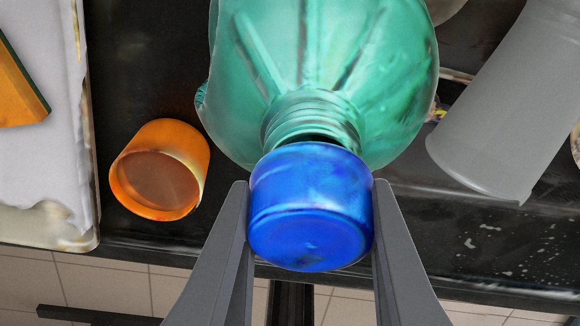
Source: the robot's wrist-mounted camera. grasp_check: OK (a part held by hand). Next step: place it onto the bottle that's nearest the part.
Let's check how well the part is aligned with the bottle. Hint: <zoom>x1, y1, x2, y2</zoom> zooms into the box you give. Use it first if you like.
<zoom>220, 90, 420, 290</zoom>
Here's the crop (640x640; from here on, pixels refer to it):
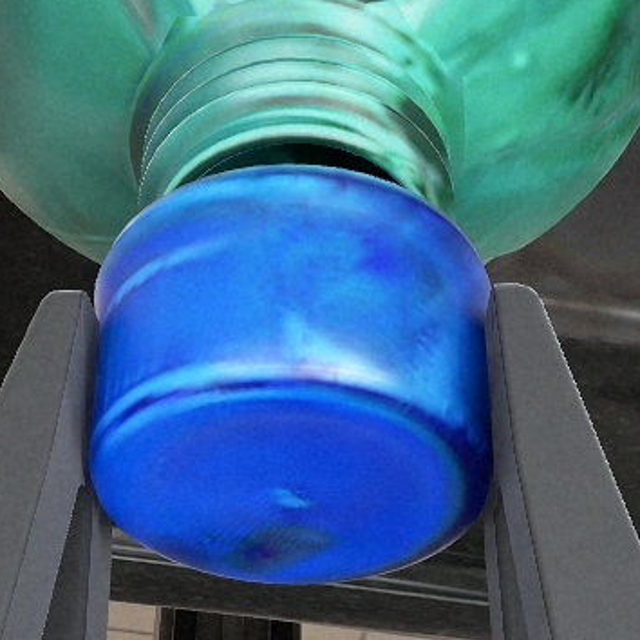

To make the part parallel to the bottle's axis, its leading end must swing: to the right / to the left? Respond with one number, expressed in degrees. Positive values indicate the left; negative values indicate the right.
1

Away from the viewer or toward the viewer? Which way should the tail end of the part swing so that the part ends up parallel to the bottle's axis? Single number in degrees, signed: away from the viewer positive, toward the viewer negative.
-12
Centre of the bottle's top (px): [295, 257]
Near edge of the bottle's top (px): [295, 131]
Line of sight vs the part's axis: 51°
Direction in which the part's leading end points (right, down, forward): [0.04, -0.75, 0.66]
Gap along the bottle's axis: 6.0 mm
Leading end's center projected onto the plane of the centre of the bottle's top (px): [292, 257]
